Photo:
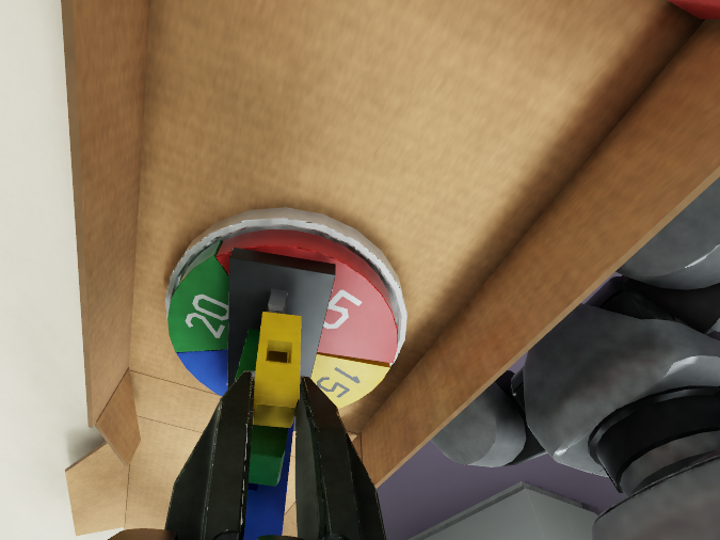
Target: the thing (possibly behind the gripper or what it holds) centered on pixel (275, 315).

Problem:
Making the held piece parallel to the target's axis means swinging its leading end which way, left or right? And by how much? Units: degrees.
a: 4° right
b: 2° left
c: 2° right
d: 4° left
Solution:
a
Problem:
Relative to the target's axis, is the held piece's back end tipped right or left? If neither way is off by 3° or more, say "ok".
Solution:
Right
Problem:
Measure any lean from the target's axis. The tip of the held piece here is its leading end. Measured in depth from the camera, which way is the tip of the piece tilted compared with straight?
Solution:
Toward the camera
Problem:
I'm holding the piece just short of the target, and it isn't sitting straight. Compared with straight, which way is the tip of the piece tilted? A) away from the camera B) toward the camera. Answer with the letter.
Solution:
B
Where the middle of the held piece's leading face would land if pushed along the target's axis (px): [280, 322]
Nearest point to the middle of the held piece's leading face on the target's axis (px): [274, 319]
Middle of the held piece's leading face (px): [279, 326]
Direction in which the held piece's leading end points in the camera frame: [0.02, -0.74, 0.68]
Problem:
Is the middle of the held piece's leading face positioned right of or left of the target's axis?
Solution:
Right
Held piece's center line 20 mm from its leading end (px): [276, 368]
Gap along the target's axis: 2.5 mm
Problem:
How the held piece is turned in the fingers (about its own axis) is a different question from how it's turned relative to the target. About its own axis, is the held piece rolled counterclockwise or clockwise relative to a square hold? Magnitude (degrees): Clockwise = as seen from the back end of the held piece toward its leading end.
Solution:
1° counterclockwise
